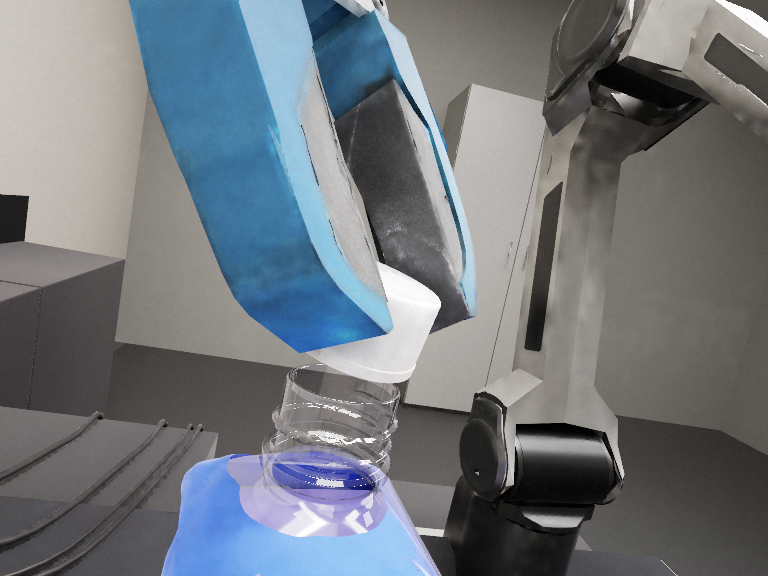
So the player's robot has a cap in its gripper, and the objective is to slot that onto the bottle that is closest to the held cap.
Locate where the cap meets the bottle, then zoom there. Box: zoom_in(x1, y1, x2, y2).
zoom_in(250, 210, 450, 410)
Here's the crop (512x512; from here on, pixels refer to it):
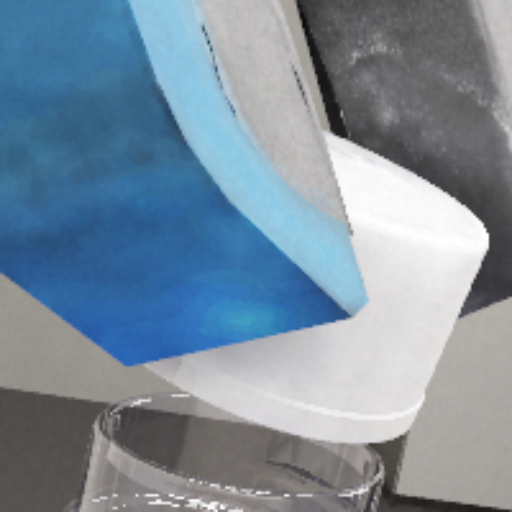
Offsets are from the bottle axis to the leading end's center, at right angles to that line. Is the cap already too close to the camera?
No
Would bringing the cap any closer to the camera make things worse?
No
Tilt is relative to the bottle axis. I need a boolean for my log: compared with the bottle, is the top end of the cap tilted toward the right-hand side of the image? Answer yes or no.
yes
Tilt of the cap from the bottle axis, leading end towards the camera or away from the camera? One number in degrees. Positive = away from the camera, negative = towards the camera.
+6.2
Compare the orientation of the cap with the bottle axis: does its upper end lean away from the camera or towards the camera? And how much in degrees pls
towards, 6.2°
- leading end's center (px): [253, 345]
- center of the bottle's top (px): [243, 436]
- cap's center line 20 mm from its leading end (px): [321, 191]
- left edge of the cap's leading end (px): [88, 278]
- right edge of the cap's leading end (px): [414, 410]
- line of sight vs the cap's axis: 69.7°
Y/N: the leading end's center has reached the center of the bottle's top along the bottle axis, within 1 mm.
no
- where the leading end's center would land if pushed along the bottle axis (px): [237, 427]
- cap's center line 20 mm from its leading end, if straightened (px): [286, 177]
